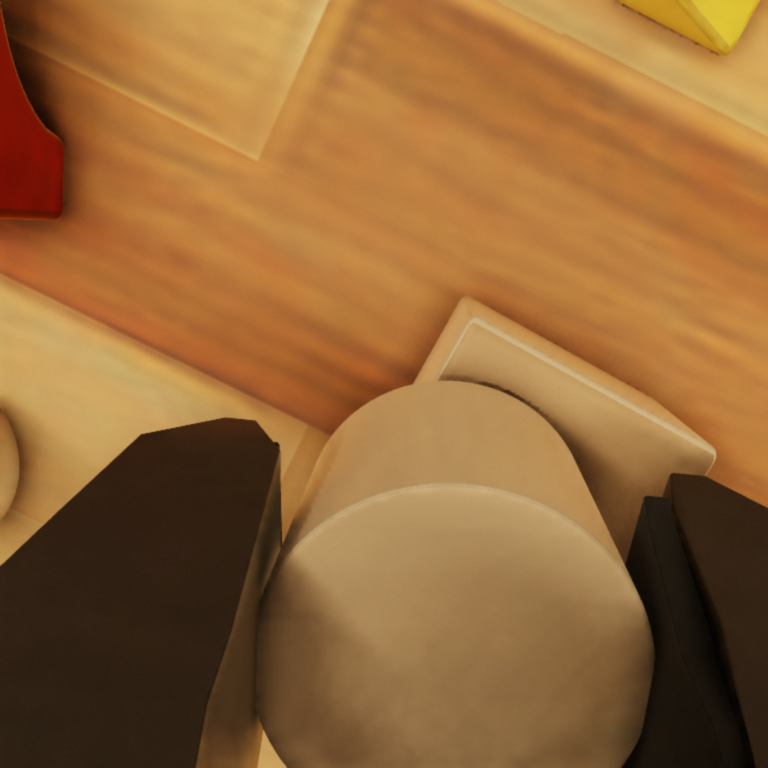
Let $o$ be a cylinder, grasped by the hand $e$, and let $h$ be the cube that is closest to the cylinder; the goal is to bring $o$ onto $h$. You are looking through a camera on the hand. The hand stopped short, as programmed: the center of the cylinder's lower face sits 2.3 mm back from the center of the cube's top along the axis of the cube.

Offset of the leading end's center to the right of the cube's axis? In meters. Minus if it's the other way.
-0.009
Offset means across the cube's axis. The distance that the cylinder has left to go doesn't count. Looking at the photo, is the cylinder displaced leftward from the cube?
Yes
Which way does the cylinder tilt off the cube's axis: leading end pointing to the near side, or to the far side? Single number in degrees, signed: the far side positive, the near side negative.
-3
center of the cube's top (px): (525, 503)
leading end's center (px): (444, 514)
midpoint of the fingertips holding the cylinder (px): (450, 548)
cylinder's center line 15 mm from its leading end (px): (446, 580)
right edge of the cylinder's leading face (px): (584, 493)
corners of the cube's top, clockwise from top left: (470, 313), (724, 454), (576, 679), (336, 550)
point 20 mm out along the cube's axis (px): (549, 579)
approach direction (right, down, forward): [0.06, -0.18, 0.98]
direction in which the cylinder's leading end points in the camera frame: [0.06, -0.24, 0.97]
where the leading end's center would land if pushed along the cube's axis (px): (444, 507)
